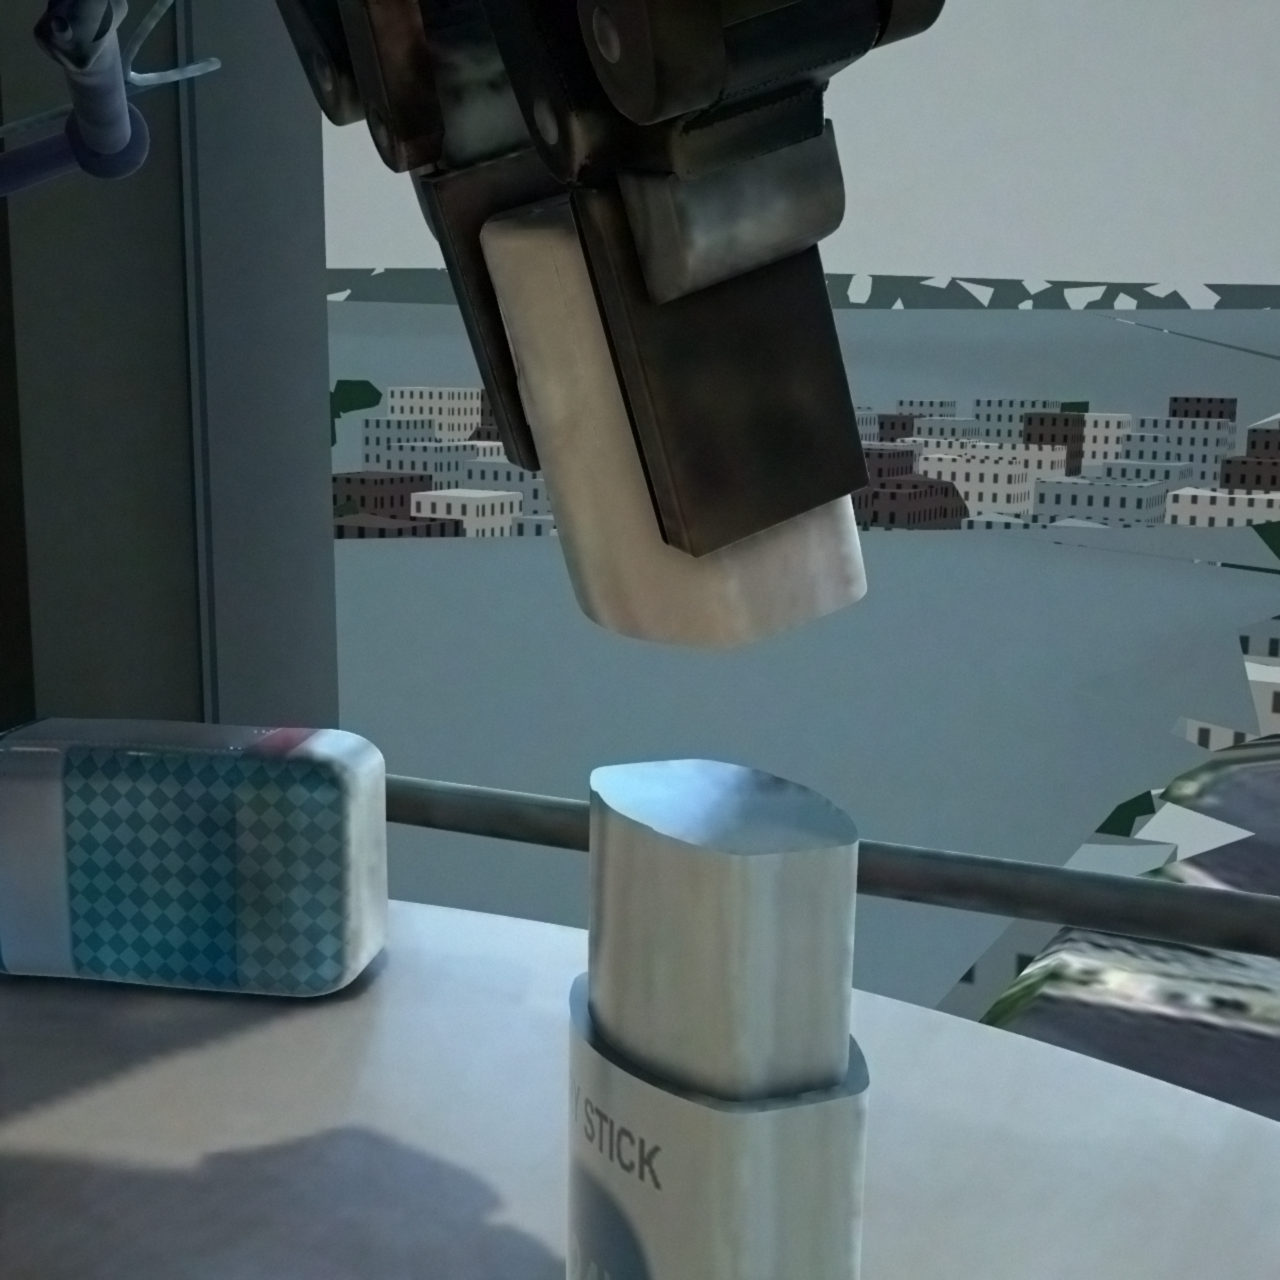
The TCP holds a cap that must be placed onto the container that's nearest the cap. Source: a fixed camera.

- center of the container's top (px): (716, 799)
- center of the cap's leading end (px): (713, 582)
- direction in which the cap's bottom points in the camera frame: [0.23, 0.91, 0.36]
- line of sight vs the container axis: 75°
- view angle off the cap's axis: 70°
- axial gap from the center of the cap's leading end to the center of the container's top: 23.7 mm
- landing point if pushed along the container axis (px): (708, 778)
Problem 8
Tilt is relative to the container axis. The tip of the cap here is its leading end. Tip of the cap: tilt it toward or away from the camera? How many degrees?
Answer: Toward, 13°
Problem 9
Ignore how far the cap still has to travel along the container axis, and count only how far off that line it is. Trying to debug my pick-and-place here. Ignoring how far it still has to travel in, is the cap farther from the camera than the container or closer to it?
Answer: Farther
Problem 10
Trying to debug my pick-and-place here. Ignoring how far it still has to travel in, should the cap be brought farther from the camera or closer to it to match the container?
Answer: Closer
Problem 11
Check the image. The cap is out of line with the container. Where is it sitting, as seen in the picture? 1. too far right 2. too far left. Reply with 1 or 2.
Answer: 2
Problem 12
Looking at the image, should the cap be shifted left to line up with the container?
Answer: No
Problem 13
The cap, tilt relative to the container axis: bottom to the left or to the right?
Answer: right
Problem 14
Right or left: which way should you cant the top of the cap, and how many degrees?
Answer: Right, 14 degrees
